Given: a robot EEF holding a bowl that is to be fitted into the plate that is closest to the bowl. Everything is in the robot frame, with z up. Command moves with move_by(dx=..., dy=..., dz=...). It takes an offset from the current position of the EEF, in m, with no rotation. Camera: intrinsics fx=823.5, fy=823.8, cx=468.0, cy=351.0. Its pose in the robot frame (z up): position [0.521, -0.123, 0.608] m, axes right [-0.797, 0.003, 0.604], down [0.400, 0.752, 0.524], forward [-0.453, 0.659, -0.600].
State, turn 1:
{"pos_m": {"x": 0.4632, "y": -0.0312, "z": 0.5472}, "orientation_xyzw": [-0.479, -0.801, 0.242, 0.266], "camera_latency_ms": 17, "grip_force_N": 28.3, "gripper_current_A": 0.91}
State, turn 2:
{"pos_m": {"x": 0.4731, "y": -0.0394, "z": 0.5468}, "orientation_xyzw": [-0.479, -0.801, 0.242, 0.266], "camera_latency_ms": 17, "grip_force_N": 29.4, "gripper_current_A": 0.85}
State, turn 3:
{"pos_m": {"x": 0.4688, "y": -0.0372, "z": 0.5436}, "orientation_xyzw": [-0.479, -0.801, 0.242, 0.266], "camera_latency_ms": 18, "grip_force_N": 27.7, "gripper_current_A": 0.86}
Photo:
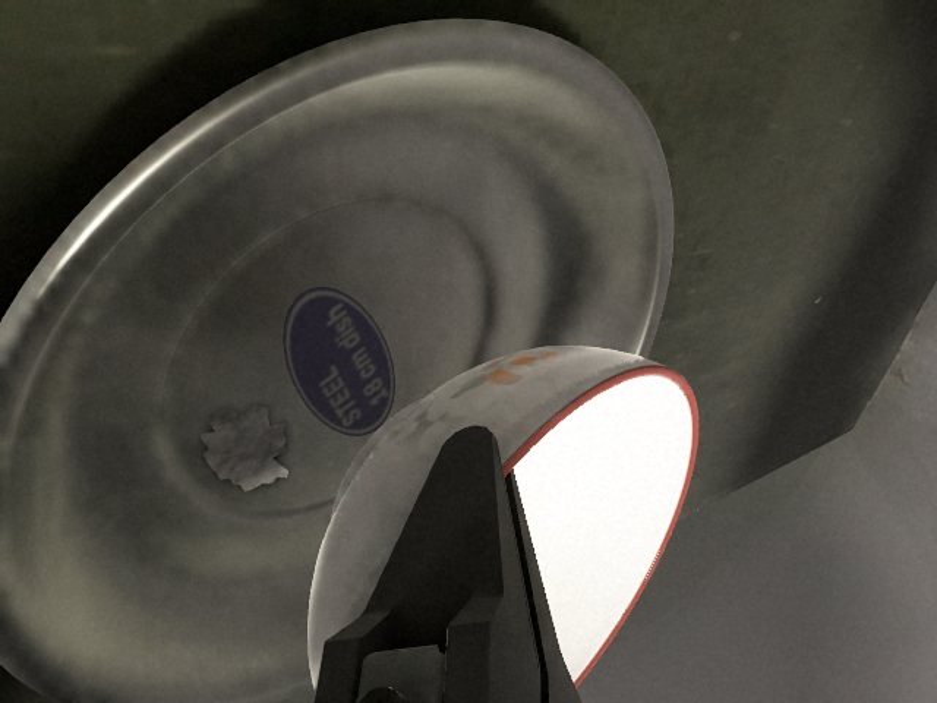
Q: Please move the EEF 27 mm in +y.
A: move_by(dx=0.0000, dy=0.0270, dz=0.0000)
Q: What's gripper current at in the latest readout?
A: 0.86 A
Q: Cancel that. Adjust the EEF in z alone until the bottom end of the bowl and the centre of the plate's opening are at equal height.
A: move_by(dx=0.0000, dy=0.0000, dz=-0.0096)
